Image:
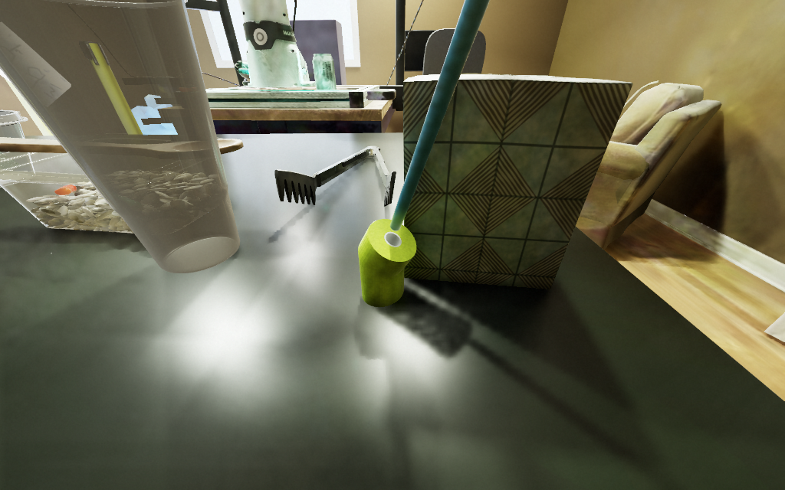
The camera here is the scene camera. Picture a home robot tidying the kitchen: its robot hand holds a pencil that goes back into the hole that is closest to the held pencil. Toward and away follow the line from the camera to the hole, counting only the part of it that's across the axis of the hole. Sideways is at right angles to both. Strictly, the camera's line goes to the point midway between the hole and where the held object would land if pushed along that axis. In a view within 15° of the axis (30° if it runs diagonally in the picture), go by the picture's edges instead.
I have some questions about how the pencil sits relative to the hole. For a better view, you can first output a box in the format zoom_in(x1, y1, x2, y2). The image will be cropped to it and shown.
zoom_in(360, 190, 460, 290)
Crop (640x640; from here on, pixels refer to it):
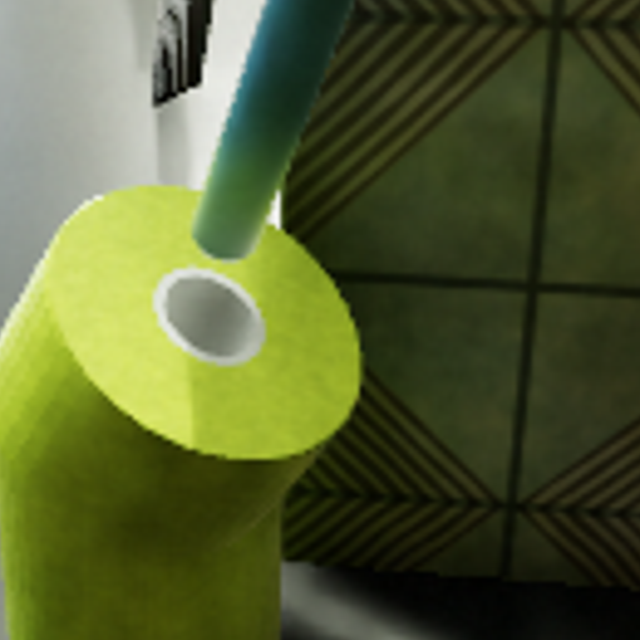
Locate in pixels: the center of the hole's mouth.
(210,315)
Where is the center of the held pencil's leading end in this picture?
(222,238)
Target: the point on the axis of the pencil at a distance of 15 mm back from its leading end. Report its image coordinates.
(259,137)
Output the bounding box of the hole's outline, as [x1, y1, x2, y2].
[164, 275, 255, 356]
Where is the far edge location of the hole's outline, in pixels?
(229,286)
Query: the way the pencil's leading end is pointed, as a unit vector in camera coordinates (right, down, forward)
[-0.21, 0.55, 0.81]
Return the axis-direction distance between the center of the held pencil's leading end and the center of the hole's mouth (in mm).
5.2
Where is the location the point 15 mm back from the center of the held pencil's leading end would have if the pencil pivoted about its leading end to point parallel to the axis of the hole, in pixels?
(291,136)
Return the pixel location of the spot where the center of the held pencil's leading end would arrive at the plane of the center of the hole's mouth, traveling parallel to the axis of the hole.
(201,271)
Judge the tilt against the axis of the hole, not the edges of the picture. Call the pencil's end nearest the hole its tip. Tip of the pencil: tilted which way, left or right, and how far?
8.7° to the right
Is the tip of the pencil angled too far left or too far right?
Too far right
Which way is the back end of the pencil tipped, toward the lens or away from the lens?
Toward the lens
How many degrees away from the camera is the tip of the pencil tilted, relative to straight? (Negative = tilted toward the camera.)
8.8°
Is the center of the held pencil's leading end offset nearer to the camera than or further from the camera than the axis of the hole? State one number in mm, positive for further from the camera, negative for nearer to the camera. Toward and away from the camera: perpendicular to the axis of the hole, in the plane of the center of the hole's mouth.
+4.4
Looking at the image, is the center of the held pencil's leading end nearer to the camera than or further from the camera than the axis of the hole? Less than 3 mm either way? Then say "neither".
Further
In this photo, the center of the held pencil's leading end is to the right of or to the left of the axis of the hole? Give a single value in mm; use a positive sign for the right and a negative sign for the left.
-3.2
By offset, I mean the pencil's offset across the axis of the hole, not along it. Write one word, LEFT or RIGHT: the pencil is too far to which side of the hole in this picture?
LEFT
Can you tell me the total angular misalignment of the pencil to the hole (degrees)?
12.3
